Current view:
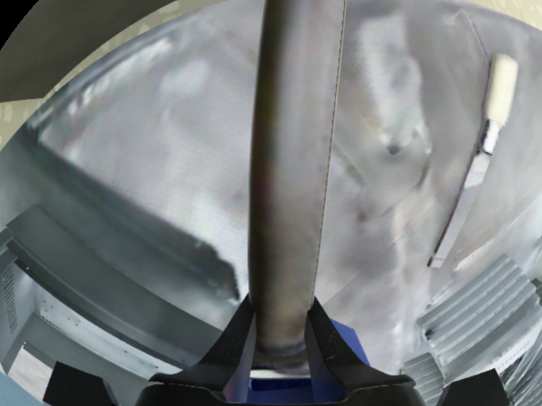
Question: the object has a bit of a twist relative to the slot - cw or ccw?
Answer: cw
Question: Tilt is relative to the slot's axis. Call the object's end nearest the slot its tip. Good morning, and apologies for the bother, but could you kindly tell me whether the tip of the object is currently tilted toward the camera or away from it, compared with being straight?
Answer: Away
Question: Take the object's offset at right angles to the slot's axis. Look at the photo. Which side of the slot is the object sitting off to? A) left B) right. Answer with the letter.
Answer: A
